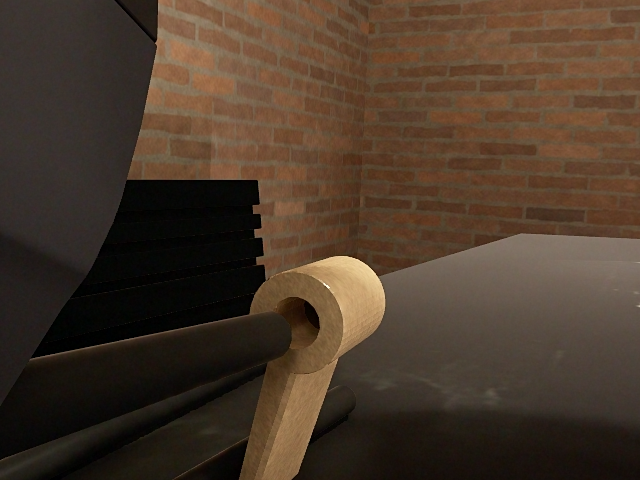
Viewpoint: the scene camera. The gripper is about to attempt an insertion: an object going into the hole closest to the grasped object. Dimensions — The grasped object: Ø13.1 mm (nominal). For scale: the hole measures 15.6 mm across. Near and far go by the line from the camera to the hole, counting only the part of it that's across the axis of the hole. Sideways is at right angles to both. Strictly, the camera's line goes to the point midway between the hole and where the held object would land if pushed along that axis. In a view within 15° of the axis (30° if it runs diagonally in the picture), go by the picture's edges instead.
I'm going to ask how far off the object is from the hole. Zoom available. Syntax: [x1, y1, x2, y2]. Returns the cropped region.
[170, 280, 370, 480]
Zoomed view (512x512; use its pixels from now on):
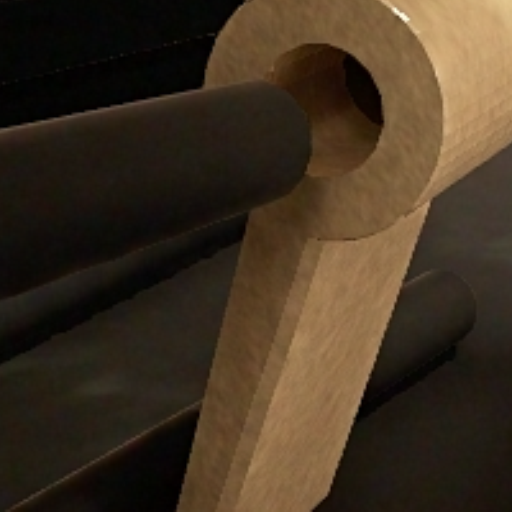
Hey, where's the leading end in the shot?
(262, 139)
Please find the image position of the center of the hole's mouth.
(320, 110)
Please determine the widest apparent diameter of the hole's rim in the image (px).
138 px
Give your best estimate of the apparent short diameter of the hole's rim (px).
121 px
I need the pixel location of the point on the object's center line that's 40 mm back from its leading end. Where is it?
(65, 195)
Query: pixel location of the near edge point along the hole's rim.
(376, 83)
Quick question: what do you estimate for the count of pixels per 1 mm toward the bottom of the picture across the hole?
8.7
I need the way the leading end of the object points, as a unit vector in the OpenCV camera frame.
[0.36, 0.01, 0.93]
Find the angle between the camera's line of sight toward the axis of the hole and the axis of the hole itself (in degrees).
27°
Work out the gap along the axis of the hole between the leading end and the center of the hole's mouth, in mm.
14.6 mm
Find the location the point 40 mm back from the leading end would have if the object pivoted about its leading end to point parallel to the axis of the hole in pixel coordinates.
(60, 238)
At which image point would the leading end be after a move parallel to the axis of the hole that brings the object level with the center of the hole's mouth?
(318, 112)
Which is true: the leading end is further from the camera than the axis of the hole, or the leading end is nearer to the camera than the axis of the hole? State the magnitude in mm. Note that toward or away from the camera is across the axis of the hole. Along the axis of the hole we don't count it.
Further, 0.3 mm
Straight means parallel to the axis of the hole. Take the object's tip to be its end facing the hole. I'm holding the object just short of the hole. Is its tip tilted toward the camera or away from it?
Away from the camera.
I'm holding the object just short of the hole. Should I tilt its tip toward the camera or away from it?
Toward the camera.
